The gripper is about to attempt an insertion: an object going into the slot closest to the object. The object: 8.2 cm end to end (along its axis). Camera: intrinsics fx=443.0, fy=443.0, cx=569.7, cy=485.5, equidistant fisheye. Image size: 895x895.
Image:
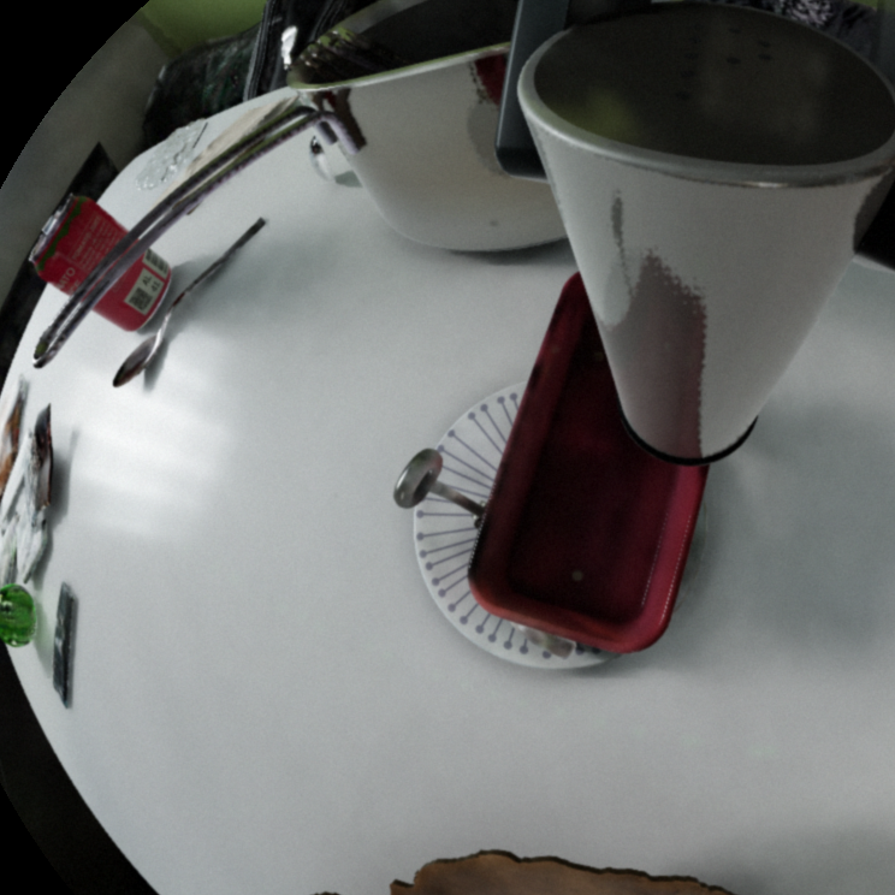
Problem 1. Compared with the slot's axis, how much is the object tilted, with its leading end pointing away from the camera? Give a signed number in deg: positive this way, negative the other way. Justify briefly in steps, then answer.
If it were straight, the object would be seen about 25° from end-on
It's seen about 20° from end-on
Its top leans 25 - 20 = 5° nearer to the camera, so its leading end points further from the camera
=> 5

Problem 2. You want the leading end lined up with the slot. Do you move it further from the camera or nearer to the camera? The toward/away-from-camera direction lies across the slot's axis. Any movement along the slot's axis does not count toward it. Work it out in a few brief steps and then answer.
Leading end at (688, 396), slot at (613, 433)
Gap along the axis ≈ 6.9 mm
Pushed straight in, it lands at (684, 407)
Its miss has a component of 40.8 px further from the camera
Scale that way ≈ 3.76 px/mm
Offset = 40.8 / 3.76 = 10.9 mm
=> Nearer

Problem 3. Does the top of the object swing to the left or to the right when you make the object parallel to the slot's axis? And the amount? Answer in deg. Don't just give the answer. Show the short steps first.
Leading end at (688, 396)
50 mm back along its center line: (704, 272)
If it were straight, that would be at (739, 257)
The difference has a component of 33.6 px to the left
At about 7.33 px/mm, that's 33.6 / 7.33 = 4.6 mm
Its top leans asin(4.6 / 50) = 5° that way, so its leading end points to the right
=> 5 deg right

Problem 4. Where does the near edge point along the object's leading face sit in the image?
(675, 465)

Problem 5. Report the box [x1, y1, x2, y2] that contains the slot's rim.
[468, 267, 731, 652]

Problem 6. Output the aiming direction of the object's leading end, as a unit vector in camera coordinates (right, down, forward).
[0.20, 0.14, 0.97]
